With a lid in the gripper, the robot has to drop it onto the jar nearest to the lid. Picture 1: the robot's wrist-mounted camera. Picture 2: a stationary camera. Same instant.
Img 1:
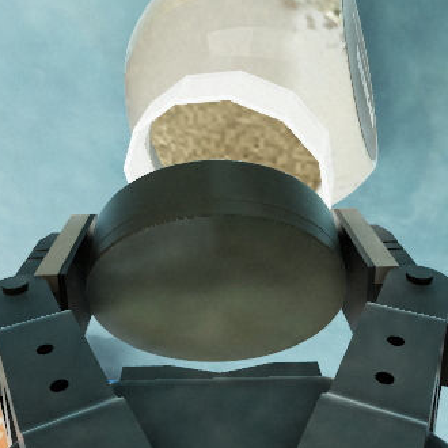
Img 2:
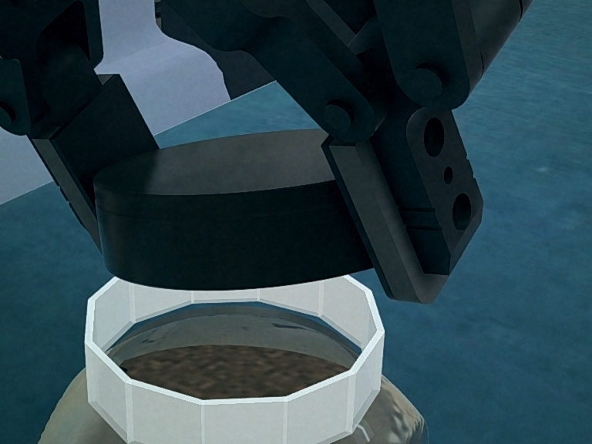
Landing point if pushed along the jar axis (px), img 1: (224, 218)
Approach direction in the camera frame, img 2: [-0.03, 0.88, 0.47]
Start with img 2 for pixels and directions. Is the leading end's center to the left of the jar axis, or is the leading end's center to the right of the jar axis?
Right
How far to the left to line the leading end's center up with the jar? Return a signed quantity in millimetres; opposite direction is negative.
+6.7
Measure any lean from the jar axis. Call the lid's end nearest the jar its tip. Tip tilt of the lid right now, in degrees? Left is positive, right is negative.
-7.0°
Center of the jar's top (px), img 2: (234, 315)
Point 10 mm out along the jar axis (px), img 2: (234, 270)
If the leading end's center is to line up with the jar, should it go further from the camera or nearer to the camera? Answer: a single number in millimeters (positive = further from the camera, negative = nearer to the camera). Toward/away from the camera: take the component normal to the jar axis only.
-9.1
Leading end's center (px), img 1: (214, 245)
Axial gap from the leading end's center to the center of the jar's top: 11.3 mm
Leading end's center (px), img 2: (269, 242)
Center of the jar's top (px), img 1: (223, 187)
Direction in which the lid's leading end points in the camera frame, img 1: [-0.01, -0.67, 0.74]
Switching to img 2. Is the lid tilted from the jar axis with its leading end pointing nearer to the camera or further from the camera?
Nearer
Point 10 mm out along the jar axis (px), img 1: (215, 211)
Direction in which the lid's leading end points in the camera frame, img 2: [0.10, 0.97, 0.23]
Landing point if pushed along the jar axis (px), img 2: (268, 291)
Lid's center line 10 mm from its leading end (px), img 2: (264, 192)
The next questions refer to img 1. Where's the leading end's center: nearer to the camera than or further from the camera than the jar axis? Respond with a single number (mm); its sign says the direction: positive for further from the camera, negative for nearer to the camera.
+10.9
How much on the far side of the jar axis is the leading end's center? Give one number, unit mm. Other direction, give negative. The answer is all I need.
+10.9
